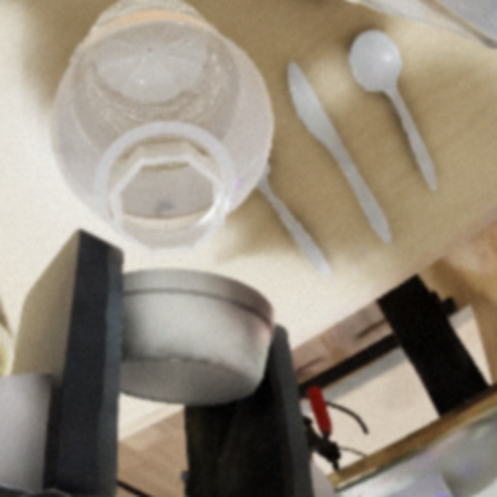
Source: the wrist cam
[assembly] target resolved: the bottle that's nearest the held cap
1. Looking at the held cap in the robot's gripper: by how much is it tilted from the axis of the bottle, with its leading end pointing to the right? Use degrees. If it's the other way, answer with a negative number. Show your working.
Leading end at (179, 315)
10 mm back along its center line: (173, 375)
If it were straight, that would be at (185, 361)
The difference has a component of 13.2 px to the left
At about 6.79 px/mm, that's 13.2 / 6.79 = 1.9 mm
Its tail end leans asin(1.9 / 10) = 11° that way, so its leading end points to the right
=> 11

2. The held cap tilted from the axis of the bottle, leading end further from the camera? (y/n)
no

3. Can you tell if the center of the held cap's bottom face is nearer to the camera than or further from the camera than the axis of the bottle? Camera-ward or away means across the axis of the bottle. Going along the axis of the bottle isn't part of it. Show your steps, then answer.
Leading end at (179, 315), bottle at (168, 208)
Gap along the axis ≈ 28.6 mm
Pushed straight on, it lands at (169, 223)
Its miss has a component of 15.7 px further from the camera
Scale that way ≈ 4.21 px/mm
Offset = 15.7 / 4.21 = 3.7 mm
=> further

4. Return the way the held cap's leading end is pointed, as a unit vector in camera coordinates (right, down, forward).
[0.11, -0.86, 0.49]
